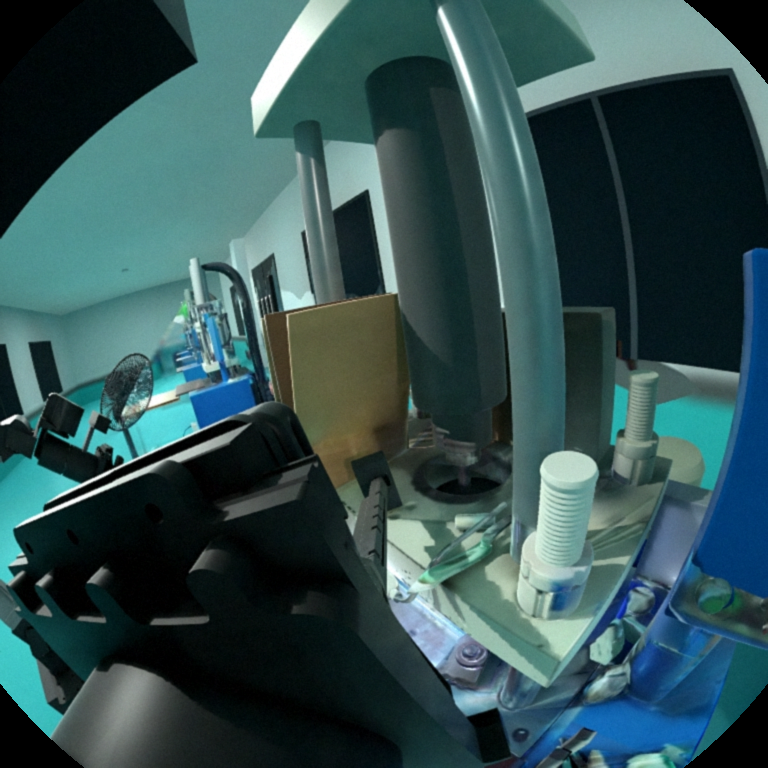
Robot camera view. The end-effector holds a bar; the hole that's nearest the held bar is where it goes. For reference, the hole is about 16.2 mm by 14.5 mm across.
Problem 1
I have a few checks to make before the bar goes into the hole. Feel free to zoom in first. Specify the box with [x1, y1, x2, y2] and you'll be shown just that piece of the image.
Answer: [340, 430, 440, 530]
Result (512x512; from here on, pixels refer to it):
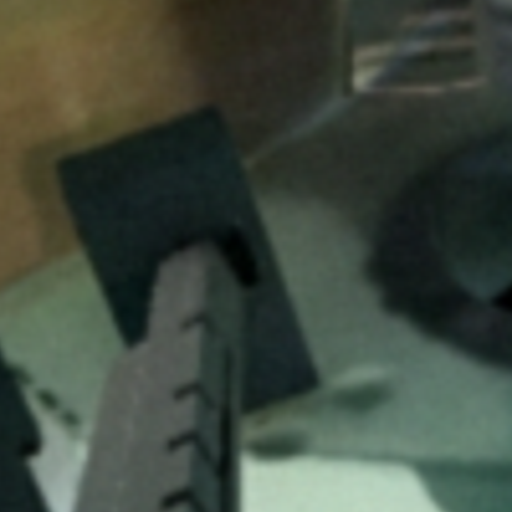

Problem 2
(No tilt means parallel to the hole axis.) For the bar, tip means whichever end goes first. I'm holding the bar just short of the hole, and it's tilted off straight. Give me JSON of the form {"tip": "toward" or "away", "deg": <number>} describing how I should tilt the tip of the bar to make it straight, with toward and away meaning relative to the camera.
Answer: {"tip": "toward", "deg": 18}

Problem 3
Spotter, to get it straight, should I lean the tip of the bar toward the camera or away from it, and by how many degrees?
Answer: Toward the camera, 18°

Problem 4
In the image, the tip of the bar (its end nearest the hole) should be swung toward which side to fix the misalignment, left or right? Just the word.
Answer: left

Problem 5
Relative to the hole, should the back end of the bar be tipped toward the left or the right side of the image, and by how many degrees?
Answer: Toward the right side, 6 degrees

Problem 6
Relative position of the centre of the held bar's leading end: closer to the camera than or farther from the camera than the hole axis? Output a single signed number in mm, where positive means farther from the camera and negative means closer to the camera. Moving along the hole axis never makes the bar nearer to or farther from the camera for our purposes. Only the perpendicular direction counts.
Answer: -4

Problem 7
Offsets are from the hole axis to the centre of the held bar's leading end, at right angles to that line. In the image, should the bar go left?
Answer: No

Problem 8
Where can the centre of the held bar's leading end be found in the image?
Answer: (201,277)

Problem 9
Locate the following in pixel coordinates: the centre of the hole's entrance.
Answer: (217,264)

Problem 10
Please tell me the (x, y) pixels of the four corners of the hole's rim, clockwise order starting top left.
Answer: (172,245), (239,220), (262,282), (196,307)

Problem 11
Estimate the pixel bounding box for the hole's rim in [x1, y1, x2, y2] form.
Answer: [172, 220, 262, 307]

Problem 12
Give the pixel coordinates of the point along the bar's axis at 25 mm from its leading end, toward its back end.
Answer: (198,313)

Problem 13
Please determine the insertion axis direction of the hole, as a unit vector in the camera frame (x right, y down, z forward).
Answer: [-0.20, -0.24, 0.95]

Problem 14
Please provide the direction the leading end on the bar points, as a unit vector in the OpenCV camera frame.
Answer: [0.01, 0.02, 1.00]

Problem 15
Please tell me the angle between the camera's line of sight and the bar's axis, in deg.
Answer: 16

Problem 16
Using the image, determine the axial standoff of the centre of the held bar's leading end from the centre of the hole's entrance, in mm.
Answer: 9

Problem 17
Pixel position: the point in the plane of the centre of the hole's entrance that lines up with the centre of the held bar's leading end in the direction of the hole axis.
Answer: (193,255)

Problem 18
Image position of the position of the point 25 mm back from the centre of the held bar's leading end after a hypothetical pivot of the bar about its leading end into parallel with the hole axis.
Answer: (226,345)

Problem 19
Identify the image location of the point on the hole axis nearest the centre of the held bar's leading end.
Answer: (226,286)
